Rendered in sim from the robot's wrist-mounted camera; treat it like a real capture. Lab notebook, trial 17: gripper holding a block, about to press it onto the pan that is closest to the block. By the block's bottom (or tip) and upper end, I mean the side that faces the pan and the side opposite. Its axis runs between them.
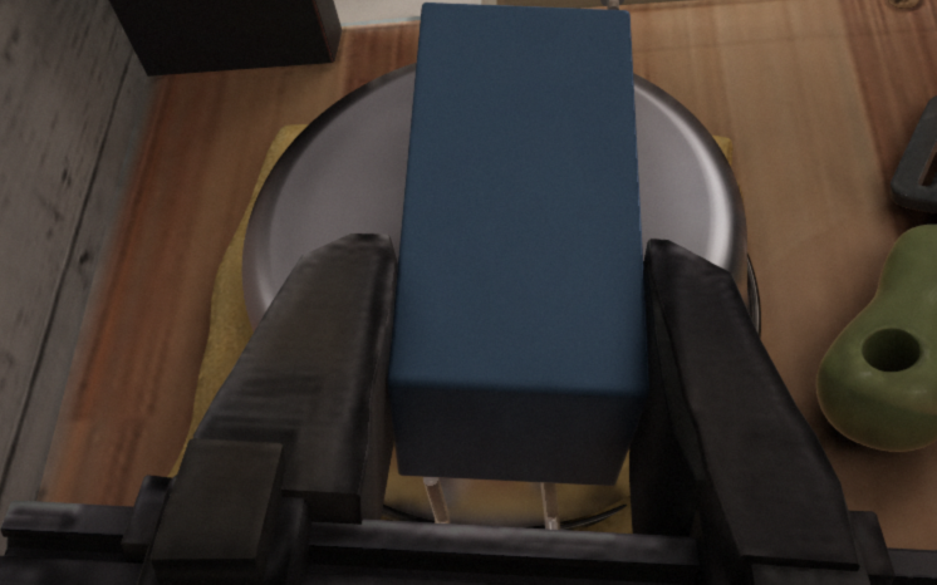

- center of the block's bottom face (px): (511, 292)
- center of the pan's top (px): (484, 211)
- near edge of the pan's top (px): (520, 426)
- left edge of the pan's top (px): (247, 253)
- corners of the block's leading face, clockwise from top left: (425, 132), (604, 140), (615, 488), (397, 478)
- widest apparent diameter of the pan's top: 488 px
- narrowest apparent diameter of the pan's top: 379 px
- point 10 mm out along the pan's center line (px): (477, 174)
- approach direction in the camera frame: [0.14, 0.57, 0.81]
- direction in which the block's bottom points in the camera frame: [-0.01, 0.52, 0.85]
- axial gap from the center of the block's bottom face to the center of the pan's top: 12 mm
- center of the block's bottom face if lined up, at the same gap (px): (476, 167)
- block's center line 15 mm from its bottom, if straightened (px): (501, 232)
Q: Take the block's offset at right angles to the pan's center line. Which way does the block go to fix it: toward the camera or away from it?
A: Away from the camera, 26 mm.
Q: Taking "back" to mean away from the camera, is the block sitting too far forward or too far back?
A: too far forward
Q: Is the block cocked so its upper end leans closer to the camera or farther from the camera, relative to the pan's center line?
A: closer
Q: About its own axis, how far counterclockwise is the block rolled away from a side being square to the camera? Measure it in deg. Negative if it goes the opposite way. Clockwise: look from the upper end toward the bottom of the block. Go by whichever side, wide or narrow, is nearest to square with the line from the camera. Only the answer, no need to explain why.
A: +3.7
